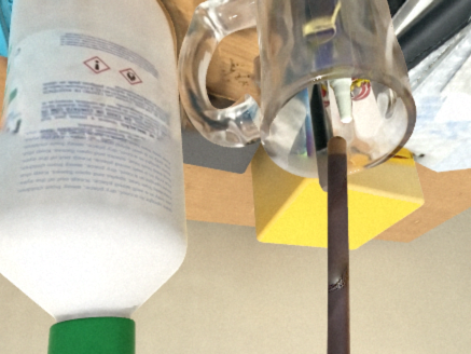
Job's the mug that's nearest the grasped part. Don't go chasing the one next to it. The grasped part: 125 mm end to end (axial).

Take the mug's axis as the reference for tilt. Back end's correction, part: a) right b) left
a

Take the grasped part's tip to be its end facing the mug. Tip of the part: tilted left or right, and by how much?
Right by 8°

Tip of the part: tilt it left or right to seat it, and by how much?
Left by 8°

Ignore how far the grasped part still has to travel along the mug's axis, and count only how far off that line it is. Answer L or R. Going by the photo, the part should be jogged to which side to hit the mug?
R

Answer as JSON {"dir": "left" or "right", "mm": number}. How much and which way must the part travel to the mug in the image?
{"dir": "right", "mm": 1}

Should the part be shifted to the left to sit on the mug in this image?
No

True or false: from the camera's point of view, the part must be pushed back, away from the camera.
True
